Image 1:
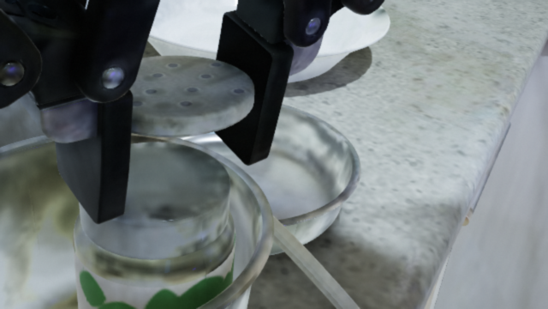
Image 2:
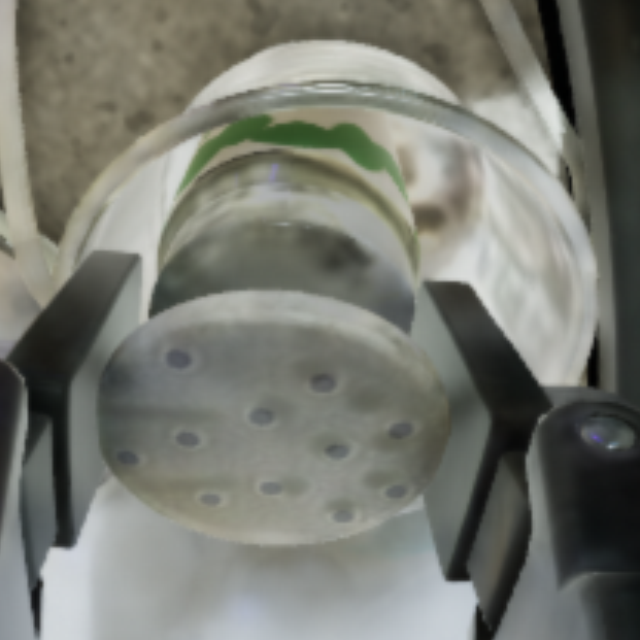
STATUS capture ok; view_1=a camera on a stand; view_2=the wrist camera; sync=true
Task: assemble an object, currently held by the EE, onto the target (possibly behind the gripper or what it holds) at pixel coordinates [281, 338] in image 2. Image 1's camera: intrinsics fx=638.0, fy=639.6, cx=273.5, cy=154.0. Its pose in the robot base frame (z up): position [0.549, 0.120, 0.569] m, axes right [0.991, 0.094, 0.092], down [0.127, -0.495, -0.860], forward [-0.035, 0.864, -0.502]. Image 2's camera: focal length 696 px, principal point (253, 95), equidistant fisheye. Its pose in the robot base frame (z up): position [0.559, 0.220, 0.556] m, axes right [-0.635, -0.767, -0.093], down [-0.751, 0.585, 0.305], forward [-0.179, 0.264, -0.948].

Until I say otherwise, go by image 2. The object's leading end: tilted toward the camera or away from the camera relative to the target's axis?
Toward
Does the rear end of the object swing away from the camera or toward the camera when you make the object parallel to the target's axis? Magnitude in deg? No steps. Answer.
Toward, 3°
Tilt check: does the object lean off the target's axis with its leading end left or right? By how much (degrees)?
Left, 1°
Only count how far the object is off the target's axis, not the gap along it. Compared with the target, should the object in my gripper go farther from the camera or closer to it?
It should go farther from the camera.
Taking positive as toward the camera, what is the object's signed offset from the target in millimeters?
+8.1 mm
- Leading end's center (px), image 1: (174, 101)
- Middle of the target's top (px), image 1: (155, 176)
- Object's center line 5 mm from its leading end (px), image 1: (173, 82)
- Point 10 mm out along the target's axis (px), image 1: (155, 145)
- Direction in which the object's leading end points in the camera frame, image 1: [-0.05, 0.87, 0.49]
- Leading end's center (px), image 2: (271, 421)
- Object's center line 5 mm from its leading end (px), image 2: (269, 454)
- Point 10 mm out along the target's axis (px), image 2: (277, 382)
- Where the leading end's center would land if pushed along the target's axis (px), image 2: (284, 294)
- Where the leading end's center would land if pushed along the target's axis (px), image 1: (173, 190)
